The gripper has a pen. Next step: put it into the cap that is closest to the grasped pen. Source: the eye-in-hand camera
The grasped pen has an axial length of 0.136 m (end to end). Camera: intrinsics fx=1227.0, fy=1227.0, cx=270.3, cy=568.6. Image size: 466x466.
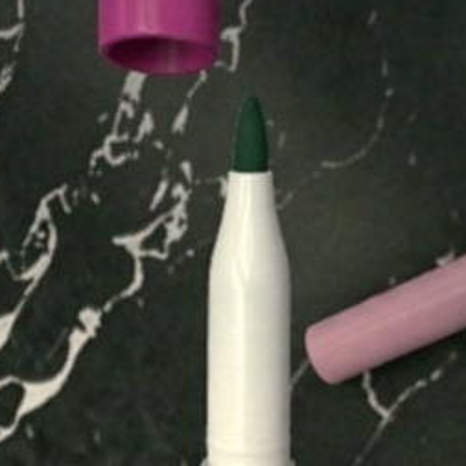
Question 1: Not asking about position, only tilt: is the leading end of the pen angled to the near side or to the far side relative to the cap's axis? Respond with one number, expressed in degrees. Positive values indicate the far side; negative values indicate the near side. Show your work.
If it were straight, the pen would be seen about 73° from end-on
It's seen about 92° from end-on
Its tail end leans 92 - 73 = 19° to the far side, so its leading end points to the near side
So: -19
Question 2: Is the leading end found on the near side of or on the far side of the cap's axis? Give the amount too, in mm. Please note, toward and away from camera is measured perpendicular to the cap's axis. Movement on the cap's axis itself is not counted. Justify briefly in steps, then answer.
Leading end at (251, 95), cap at (159, 56)
Gap along the axis ≈ 2.1 mm
Pushed straight in, it lands at (251, 72)
Its miss has a component of 12.5 px to the far side
Scale that way ≈ 3.66 px/mm
Offset = 12.5 / 3.66 = 3.4 mm
So: 3.4 mm to the far side
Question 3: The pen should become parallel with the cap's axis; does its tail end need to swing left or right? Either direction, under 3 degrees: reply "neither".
neither
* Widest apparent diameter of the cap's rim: 103 px
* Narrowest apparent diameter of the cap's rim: 35 px
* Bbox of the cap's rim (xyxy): [107, 37, 210, 72]
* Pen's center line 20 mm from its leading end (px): (249, 309)
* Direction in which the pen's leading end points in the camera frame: [0.01, -0.92, -0.39]
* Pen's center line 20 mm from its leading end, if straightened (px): (247, 311)
